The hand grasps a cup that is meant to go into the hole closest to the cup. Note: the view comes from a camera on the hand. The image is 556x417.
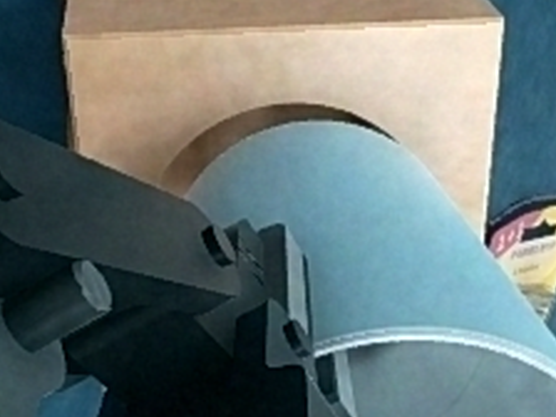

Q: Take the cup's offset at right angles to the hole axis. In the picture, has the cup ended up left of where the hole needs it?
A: No

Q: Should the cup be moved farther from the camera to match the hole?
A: Yes

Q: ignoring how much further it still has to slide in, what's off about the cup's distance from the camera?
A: it's too close
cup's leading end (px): x=311, y=252
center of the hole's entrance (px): x=290, y=243
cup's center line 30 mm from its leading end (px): x=328, y=318
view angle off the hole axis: 28 degrees
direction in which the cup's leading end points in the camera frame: [-0.12, -0.53, 0.84]
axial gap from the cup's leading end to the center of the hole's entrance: 13.5 mm
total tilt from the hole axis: 1 degree
